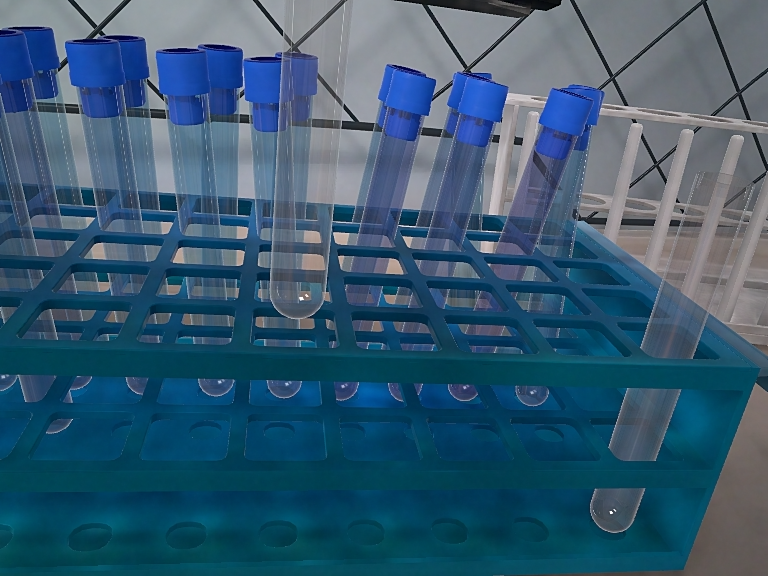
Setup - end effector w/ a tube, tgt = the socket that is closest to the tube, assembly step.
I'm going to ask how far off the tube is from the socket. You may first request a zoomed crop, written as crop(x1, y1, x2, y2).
crop(130, 80, 480, 430)
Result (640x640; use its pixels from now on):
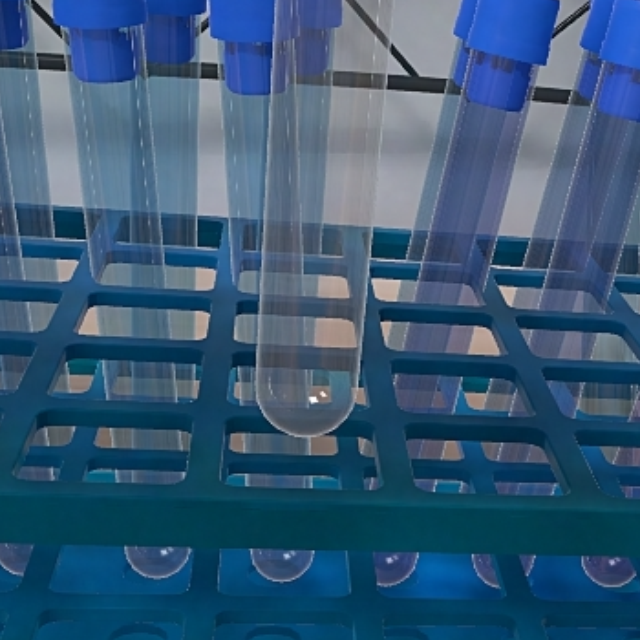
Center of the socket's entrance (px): [301, 451]
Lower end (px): [303, 430]
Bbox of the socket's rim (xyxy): [218, 415, 384, 490]
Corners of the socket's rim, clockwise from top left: [225, 415], [373, 421], [384, 490], [218, 484]
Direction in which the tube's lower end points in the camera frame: [-0.12, 0.89, 0.44]
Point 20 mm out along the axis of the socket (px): [310, 295]
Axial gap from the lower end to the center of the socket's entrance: 0.0041 m
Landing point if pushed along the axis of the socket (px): [301, 462]
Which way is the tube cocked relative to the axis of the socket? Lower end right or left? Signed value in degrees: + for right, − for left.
-1
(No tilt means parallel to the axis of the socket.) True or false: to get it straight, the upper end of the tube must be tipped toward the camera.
False
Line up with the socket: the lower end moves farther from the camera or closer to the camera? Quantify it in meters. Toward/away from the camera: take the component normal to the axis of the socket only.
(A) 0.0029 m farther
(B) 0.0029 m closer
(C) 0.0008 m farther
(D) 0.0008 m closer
A
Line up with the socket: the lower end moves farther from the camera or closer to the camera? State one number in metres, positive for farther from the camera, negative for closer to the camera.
0.0029
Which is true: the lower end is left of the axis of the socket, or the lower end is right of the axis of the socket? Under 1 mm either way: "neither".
neither
